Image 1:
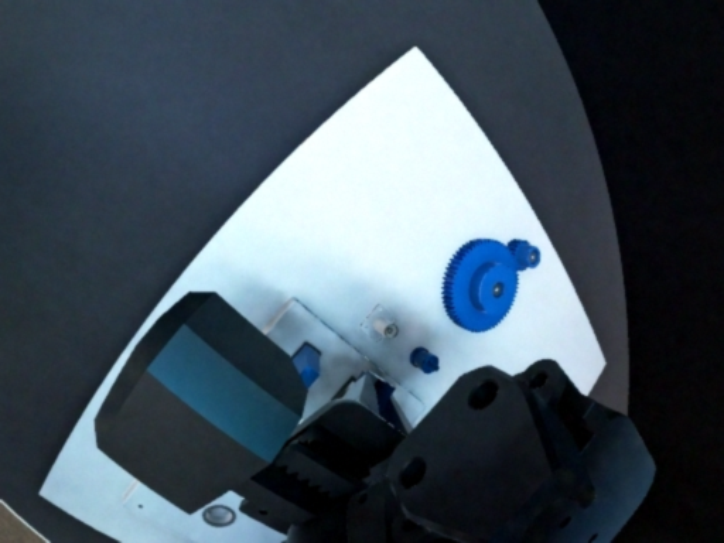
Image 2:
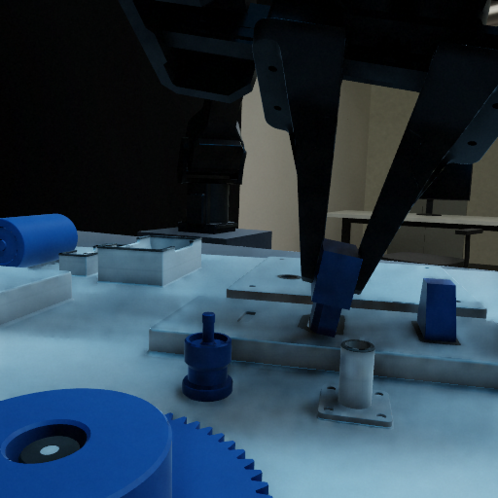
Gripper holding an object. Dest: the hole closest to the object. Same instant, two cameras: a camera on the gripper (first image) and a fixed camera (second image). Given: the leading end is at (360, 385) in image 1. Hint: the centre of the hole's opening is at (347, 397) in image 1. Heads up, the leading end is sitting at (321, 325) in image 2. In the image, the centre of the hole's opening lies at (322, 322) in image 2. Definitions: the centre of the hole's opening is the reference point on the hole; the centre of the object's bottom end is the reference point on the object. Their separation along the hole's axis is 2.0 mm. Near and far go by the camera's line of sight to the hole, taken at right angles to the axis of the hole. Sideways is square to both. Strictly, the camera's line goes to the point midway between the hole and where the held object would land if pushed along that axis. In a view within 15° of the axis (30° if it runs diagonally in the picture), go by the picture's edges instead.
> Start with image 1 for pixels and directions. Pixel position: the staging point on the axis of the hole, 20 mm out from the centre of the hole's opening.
(361, 414)

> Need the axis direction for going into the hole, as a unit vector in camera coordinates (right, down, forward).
[-0.39, -0.15, 0.91]

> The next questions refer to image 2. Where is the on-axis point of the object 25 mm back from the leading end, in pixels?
(339, 252)

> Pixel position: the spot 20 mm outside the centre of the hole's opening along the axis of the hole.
(324, 266)

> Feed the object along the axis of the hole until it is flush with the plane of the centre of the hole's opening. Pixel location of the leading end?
(321, 331)

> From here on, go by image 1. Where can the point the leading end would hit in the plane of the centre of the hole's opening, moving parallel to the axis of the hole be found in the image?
(358, 383)

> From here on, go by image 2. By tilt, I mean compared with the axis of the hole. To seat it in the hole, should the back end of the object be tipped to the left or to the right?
left

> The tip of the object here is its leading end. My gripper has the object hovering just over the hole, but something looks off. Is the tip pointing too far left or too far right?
Too far left.

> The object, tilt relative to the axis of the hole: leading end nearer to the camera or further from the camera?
further

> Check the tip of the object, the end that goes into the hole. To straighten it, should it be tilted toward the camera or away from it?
Toward the camera

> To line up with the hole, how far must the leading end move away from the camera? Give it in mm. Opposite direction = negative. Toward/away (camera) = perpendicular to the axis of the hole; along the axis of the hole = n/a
10.2

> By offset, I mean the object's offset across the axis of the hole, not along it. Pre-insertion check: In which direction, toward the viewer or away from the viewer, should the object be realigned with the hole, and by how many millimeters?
Away from the viewer, 10.2 mm

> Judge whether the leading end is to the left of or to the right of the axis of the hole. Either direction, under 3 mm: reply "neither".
neither

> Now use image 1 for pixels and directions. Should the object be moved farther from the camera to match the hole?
Yes

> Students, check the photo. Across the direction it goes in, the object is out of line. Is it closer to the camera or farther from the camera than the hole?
Closer

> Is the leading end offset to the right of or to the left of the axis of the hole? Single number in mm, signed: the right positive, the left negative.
9.8
